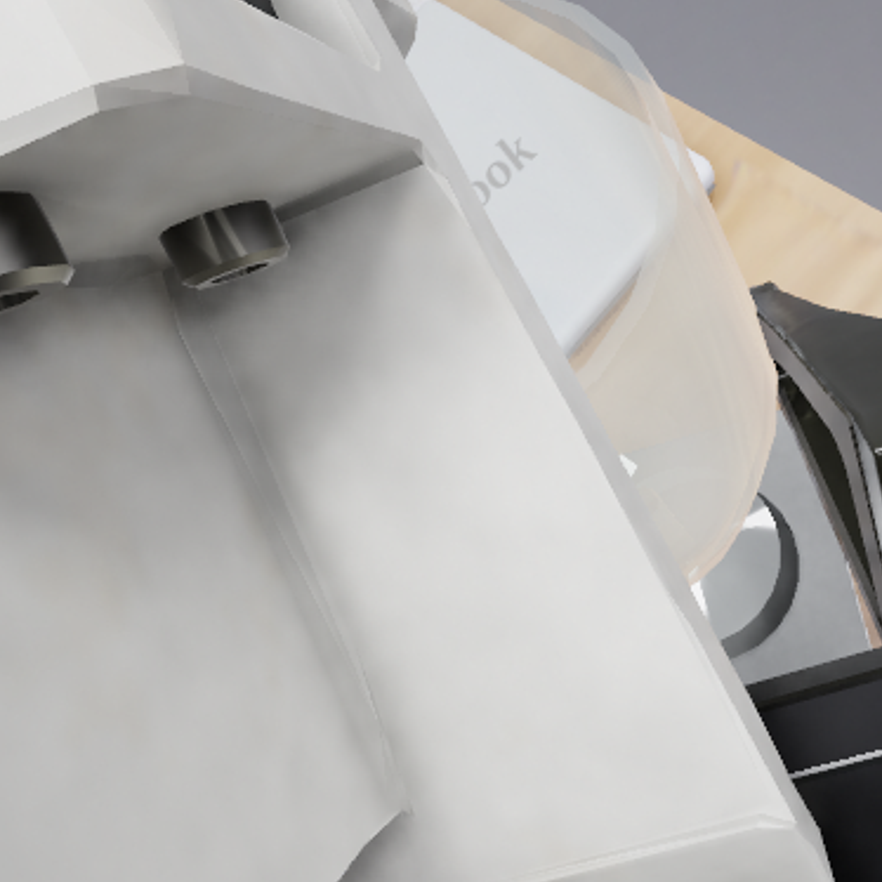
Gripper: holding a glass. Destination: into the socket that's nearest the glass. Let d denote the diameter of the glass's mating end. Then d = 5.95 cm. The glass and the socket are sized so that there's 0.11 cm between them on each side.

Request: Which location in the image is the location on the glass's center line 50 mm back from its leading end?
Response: [658, 519]

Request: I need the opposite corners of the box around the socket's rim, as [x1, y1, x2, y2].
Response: [616, 478, 799, 662]

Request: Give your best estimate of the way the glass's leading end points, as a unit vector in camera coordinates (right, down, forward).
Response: [0.24, 0.30, 0.92]

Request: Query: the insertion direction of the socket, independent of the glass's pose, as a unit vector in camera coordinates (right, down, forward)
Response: [0.32, 0.34, 0.89]

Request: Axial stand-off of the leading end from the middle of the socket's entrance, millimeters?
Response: Can't tell exactly from this far: about 0 to 13 mm. A closer look would settle it.

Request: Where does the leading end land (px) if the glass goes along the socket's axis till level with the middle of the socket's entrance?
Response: [692, 557]

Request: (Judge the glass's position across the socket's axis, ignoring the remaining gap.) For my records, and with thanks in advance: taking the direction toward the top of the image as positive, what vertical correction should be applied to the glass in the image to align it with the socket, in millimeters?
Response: -4 mm

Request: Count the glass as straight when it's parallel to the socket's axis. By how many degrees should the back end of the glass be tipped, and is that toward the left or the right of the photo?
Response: 5°, toward the left.

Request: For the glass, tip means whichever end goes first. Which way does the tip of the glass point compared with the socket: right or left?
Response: Left

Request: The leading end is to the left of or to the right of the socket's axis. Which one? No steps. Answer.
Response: Left

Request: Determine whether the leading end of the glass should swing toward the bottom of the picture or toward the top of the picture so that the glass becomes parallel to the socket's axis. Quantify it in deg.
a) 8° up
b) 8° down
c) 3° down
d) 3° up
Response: c

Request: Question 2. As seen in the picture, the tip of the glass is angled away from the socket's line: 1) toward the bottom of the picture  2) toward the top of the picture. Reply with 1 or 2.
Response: 2
